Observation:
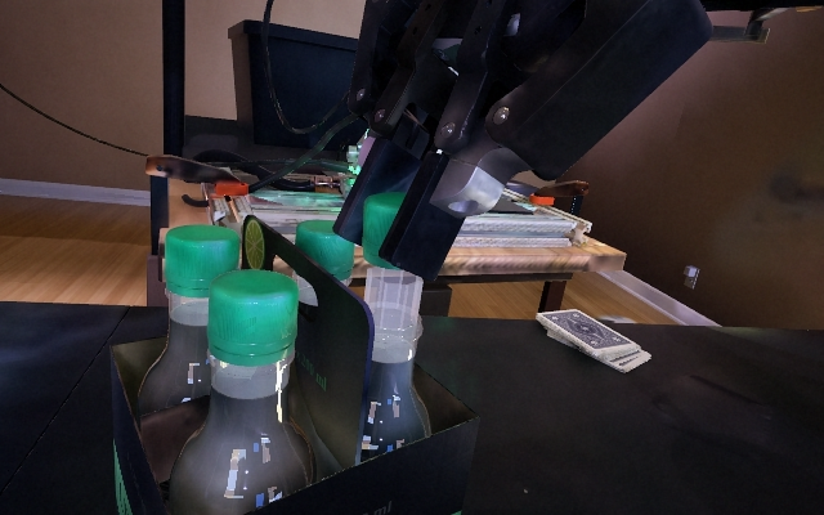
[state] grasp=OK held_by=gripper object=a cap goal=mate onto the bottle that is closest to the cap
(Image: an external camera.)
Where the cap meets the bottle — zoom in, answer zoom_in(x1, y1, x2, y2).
zoom_in(320, 160, 480, 320)
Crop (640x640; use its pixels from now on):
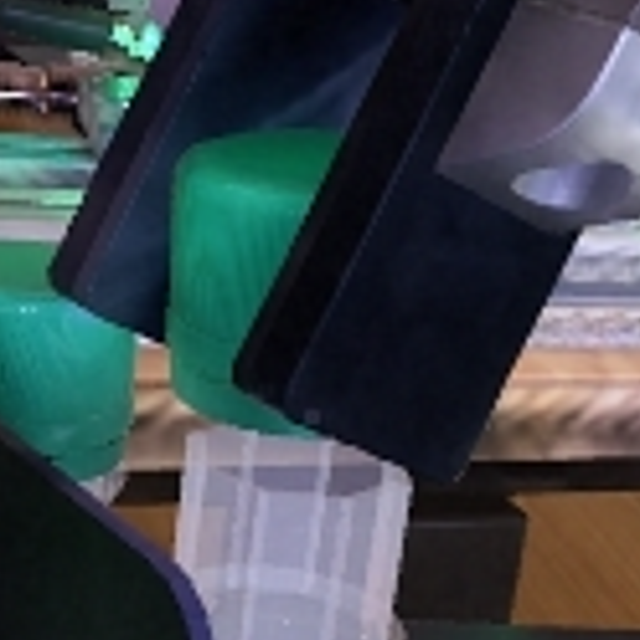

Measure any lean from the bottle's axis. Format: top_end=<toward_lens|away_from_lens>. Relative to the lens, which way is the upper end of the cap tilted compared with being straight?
top_end=toward_lens

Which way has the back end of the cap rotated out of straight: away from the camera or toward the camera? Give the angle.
Toward the camera, 3°

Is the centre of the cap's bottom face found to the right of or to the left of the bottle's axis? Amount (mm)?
right, 0.4 mm

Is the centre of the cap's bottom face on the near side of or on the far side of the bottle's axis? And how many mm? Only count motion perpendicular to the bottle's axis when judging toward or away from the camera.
far side, 0.1 mm

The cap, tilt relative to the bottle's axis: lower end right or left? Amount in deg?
right, 5°

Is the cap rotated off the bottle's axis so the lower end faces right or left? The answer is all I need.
right
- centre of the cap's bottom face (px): (313, 387)
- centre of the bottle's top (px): (298, 458)
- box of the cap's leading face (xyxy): [170, 340, 456, 440]
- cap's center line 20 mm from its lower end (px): (324, 169)
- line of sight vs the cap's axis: 69°
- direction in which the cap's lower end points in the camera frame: [-0.06, 0.94, 0.35]
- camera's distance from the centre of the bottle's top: 18.5 cm
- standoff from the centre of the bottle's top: 6.9 mm
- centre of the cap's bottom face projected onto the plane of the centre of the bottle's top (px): (303, 458)
